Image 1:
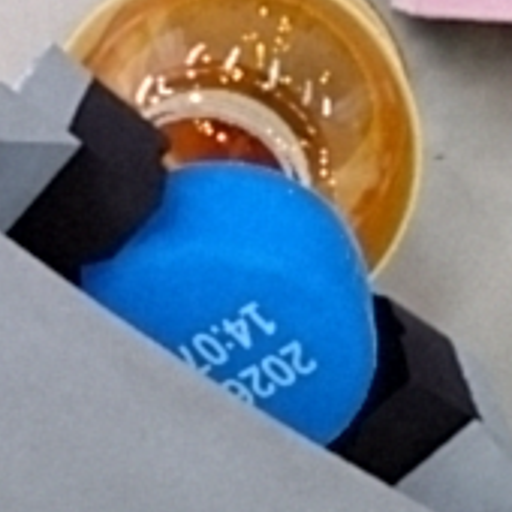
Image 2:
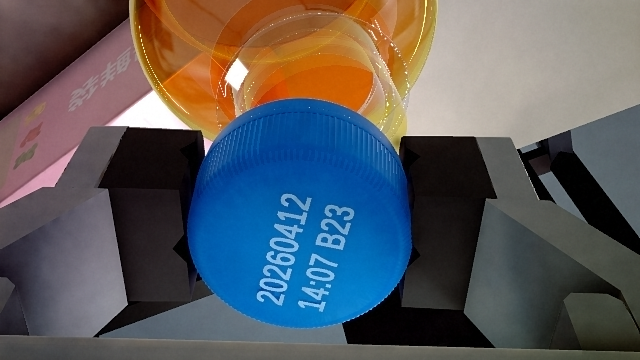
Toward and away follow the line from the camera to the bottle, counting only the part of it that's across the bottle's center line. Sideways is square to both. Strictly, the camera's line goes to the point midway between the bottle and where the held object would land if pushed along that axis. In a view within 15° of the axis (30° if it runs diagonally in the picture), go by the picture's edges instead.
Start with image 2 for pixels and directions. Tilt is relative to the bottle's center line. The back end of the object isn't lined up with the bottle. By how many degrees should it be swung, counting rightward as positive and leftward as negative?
+10°
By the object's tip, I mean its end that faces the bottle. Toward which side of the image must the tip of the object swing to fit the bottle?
Left
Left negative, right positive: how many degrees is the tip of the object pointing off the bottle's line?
10°
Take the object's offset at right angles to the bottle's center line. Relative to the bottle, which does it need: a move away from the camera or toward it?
away
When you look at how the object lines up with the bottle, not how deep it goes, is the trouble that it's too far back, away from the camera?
No
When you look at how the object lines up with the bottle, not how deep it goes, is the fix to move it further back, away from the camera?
Yes
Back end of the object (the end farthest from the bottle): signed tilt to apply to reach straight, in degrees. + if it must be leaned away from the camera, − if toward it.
12°
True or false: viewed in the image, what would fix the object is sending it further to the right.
True
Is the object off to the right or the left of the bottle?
It's off to the left.
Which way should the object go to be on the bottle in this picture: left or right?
right
